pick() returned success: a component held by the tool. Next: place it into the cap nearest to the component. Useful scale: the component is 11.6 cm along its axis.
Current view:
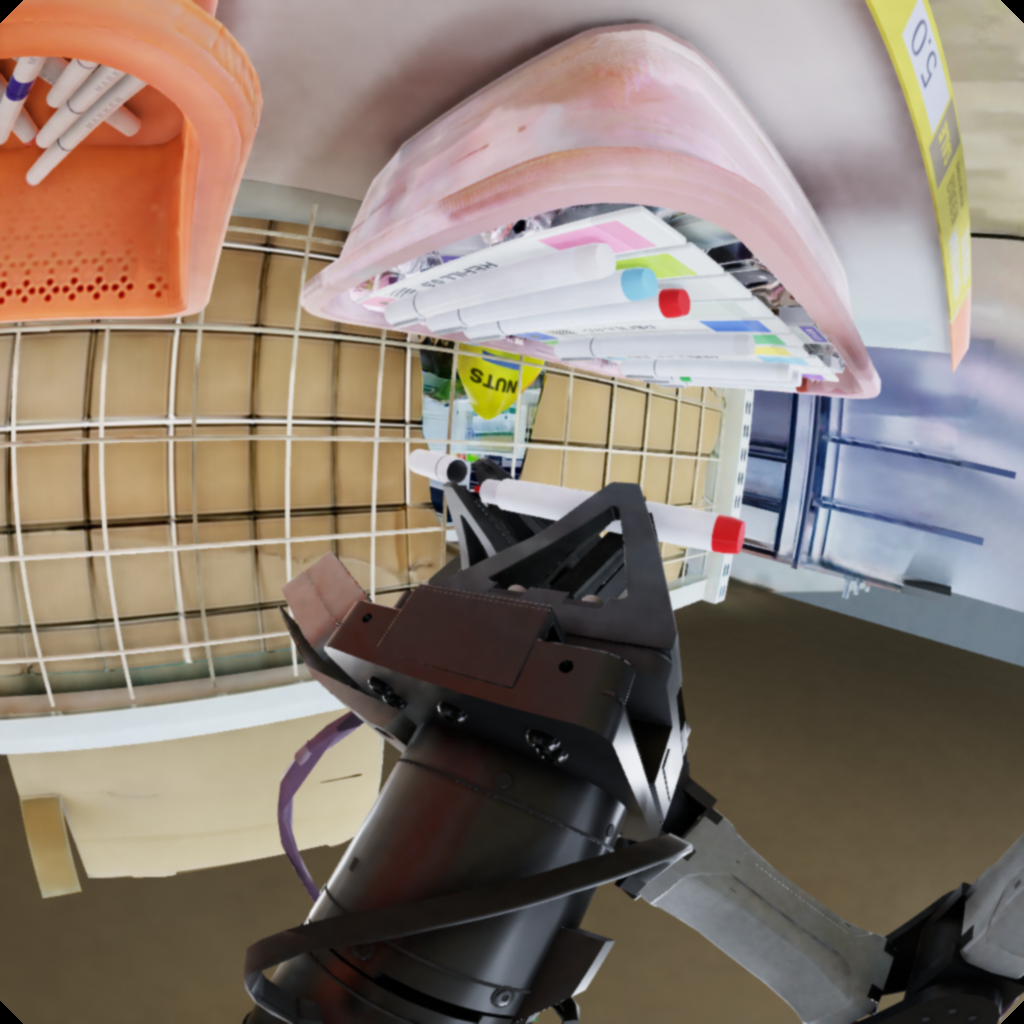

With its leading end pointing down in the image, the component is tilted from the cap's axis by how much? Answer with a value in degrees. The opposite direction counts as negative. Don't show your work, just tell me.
5
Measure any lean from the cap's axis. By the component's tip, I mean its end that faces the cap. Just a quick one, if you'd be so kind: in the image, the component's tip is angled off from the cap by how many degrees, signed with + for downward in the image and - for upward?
+5°
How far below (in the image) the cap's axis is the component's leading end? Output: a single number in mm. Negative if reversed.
5.3
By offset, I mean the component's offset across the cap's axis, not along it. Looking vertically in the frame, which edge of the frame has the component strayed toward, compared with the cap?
The bottom edge
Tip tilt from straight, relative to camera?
12° toward the camera.
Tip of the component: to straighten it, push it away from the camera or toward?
Away
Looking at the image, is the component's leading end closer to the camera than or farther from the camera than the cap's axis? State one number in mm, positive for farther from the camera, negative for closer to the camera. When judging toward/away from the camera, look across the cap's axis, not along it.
-1.8
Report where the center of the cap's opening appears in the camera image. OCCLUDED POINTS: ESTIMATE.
(457, 471)
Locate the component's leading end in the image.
(474, 488)
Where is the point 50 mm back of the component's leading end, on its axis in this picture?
(570, 505)
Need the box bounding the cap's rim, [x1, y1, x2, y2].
[446, 459, 467, 483]
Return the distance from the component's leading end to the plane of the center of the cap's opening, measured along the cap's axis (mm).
20.2 mm
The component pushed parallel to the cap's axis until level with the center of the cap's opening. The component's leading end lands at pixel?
(451, 481)
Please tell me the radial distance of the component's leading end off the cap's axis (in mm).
5.6 mm
